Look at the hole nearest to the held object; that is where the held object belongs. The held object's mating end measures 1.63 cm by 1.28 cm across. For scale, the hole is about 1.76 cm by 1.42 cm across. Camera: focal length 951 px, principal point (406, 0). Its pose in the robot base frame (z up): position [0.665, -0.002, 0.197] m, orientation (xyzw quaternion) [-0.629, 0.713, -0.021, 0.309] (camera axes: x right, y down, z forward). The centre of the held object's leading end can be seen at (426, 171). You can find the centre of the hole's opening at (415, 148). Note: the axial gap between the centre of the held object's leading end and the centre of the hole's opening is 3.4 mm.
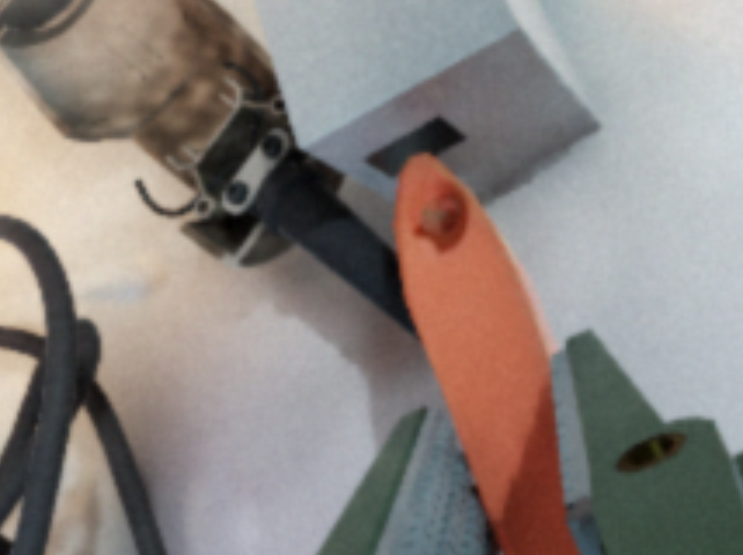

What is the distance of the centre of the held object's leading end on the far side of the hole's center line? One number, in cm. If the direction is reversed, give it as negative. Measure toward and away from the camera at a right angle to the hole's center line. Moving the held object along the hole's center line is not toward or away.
0.40
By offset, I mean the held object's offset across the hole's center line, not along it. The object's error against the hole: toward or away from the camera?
Away
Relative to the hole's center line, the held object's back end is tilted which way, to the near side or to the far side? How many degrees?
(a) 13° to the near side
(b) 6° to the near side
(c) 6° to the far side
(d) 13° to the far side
a
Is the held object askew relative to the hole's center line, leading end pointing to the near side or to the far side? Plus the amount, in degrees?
Far side, 13°
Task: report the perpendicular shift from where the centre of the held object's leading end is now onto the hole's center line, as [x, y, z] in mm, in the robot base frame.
[0.2, -0.7, 4.0]
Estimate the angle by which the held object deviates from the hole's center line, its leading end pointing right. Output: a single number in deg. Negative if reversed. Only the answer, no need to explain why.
2
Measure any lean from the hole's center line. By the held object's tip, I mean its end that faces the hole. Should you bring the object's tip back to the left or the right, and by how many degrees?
The left, 2°
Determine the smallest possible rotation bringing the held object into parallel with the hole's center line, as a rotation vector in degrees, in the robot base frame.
[4, -13, -1]
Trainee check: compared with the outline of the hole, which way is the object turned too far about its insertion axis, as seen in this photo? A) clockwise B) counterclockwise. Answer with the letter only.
A
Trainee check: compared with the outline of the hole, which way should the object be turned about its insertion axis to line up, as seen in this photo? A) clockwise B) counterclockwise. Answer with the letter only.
B
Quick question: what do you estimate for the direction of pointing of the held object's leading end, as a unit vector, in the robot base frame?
[0.91, 0.34, -0.23]
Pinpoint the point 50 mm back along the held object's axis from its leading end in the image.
(505, 416)
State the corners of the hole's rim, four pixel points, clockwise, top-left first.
(360, 159), (440, 115), (467, 138), (392, 178)
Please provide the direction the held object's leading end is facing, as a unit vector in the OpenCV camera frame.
[-0.23, -0.64, 0.73]
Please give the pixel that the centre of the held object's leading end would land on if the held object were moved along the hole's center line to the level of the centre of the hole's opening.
(420, 156)
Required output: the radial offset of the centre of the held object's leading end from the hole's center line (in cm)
0.40 cm
